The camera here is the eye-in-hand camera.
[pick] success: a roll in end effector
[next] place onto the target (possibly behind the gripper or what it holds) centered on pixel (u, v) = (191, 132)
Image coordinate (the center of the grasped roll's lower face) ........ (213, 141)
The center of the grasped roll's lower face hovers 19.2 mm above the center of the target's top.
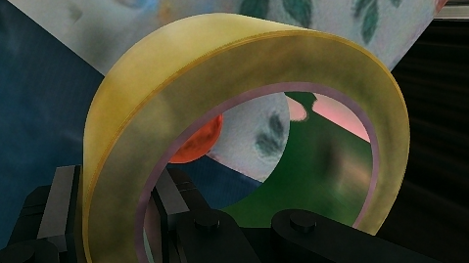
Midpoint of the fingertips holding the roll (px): (113, 199)
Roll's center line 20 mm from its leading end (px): (232, 165)
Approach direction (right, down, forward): [-0.33, -0.31, 0.89]
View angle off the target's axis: 27°
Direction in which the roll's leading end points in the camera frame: [-0.31, -0.39, 0.87]
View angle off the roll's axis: 34°
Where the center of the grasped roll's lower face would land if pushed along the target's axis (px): (198, 127)
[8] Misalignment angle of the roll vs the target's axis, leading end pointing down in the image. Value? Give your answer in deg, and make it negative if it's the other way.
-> -5
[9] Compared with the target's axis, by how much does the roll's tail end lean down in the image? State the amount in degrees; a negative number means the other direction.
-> 5
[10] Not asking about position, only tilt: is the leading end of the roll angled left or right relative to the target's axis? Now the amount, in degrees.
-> 1° right
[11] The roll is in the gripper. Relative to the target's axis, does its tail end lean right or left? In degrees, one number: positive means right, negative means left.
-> -1
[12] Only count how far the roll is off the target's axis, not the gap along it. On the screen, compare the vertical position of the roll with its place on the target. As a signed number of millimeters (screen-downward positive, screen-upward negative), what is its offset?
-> -2.0 mm
